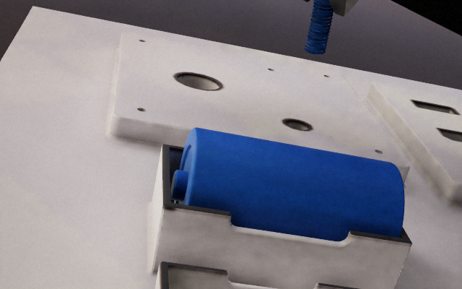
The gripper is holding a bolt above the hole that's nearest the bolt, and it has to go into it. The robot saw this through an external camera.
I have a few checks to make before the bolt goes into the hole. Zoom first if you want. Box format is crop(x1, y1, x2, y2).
crop(200, 0, 430, 230)
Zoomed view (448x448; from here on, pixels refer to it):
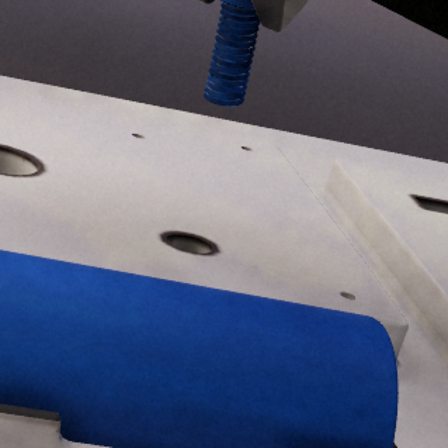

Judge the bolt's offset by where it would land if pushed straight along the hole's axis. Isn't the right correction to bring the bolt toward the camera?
No

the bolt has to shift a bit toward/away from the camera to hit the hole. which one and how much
away, 3 mm

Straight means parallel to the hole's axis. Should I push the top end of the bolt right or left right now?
Right

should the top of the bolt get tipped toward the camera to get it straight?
no

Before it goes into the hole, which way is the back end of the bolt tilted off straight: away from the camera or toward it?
The back end is tilted 7° toward the camera.
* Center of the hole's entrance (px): (189, 243)
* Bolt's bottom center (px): (223, 98)
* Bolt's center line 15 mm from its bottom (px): (238, 24)
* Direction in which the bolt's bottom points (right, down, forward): [-0.13, 0.87, 0.48]
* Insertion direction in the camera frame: [-0.22, 0.90, 0.37]

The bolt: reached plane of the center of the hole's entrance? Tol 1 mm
No
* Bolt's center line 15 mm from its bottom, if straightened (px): (244, 22)
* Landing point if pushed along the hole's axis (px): (182, 245)
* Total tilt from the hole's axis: 8 deg
